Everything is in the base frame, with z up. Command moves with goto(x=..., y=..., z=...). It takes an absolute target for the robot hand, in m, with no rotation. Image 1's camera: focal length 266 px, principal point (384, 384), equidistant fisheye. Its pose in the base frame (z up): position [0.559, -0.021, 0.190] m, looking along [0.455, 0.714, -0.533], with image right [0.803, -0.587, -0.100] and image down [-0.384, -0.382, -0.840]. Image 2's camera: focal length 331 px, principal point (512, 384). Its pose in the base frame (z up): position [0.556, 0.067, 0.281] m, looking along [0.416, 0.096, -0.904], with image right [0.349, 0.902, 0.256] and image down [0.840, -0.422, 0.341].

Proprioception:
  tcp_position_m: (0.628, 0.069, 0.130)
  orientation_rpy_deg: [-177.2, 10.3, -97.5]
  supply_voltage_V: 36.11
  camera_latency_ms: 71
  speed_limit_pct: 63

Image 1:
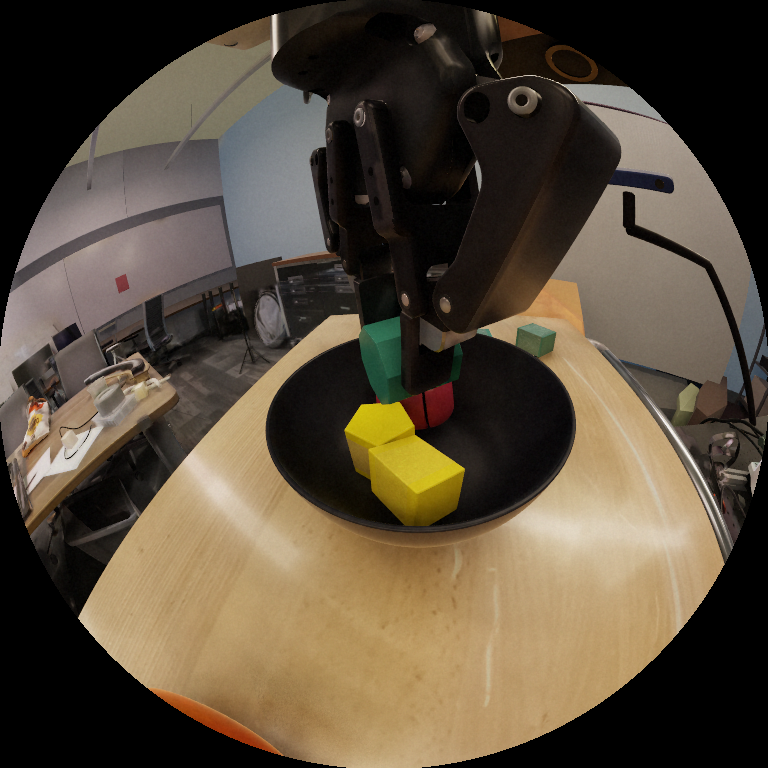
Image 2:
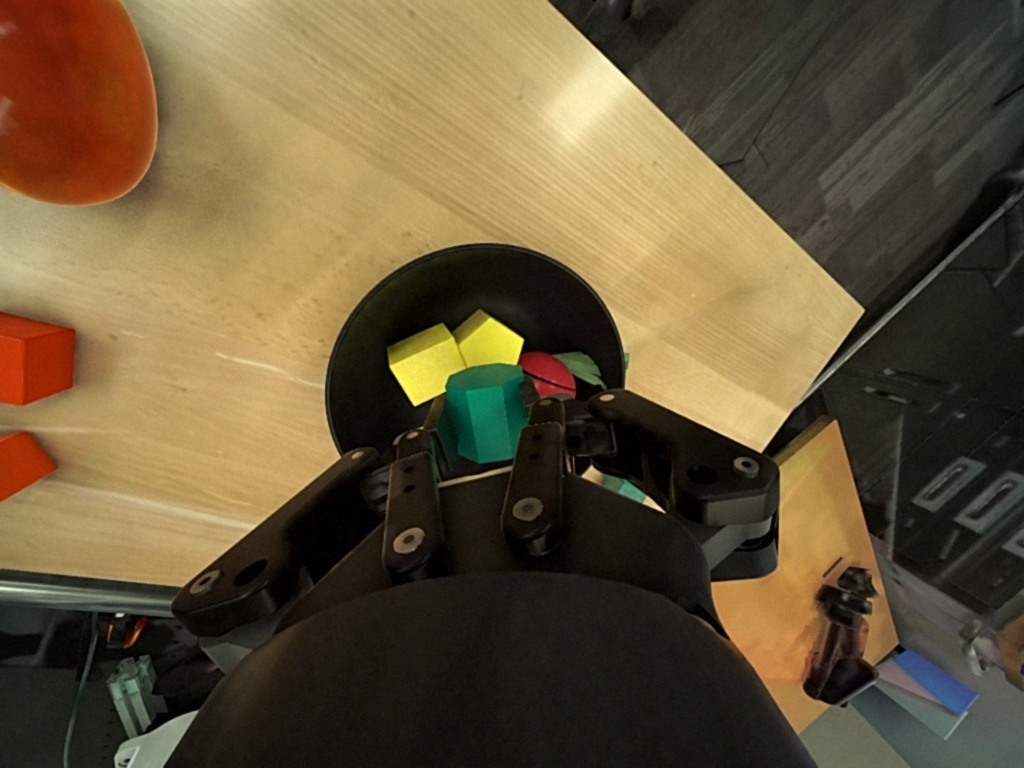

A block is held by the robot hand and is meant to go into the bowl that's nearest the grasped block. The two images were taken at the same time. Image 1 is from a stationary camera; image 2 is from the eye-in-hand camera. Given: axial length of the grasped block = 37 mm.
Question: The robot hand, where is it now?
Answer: (0.628, 0.069, 0.130)
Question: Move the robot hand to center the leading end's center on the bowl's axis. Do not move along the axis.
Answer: goto(x=0.635, y=0.068, z=0.130)
